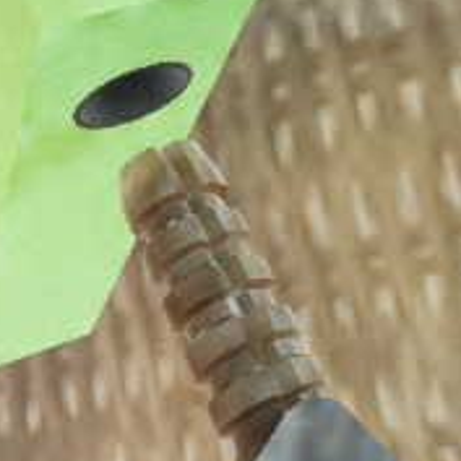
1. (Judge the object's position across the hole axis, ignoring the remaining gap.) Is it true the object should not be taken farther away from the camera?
No

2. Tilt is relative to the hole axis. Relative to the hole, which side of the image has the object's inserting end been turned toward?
Left

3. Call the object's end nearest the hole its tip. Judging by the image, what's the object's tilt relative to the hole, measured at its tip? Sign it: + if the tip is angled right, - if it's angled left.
-2°

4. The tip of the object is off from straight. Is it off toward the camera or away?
away
